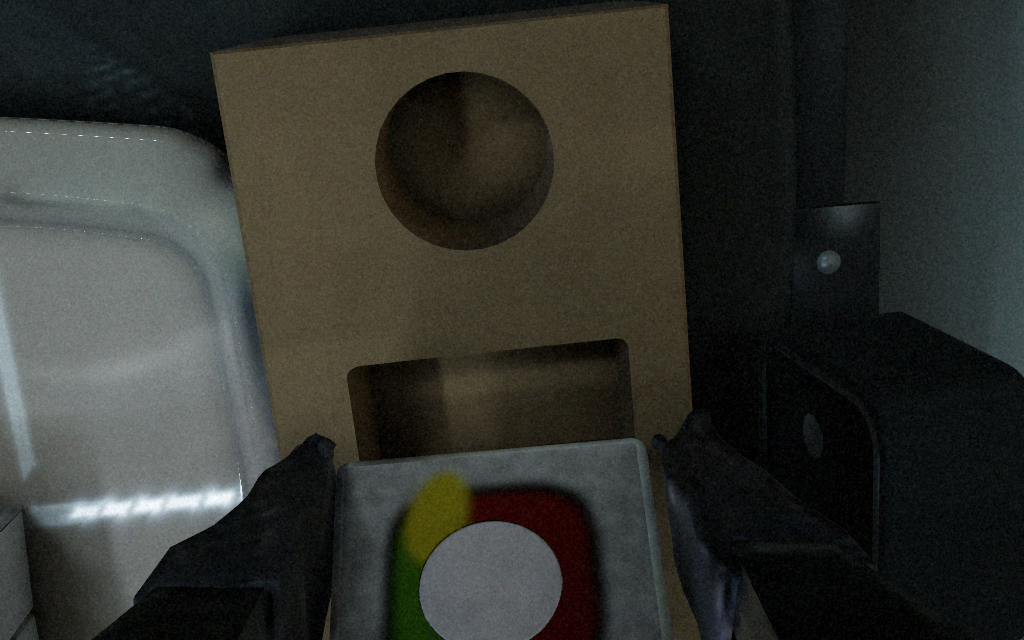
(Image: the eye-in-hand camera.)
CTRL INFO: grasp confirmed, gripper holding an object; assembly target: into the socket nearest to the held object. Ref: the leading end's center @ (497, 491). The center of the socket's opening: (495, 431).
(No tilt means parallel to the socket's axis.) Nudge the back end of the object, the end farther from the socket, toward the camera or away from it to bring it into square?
Toward the camera
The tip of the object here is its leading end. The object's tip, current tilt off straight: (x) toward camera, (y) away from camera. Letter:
x
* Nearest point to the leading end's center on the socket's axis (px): (496, 491)
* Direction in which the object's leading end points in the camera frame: [-0.04, -0.77, 0.64]
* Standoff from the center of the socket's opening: 20.6 mm
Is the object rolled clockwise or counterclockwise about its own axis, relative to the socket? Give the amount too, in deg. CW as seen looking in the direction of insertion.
Counterclockwise, 0.4°
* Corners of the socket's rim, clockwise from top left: (345, 366), (627, 337), (639, 493), (368, 520)
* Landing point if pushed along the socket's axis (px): (496, 430)
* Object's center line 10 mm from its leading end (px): (500, 561)
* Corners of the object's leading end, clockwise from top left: (335, 458), (644, 432), (644, 520), (367, 542)
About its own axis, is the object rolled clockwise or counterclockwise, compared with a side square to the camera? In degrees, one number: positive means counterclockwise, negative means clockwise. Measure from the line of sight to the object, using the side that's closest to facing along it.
4.4
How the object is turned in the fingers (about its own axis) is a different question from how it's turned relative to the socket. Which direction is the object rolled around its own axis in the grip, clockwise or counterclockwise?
Counterclockwise
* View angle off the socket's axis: 22.0°
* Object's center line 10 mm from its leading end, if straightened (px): (498, 526)
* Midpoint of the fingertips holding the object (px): (494, 460)
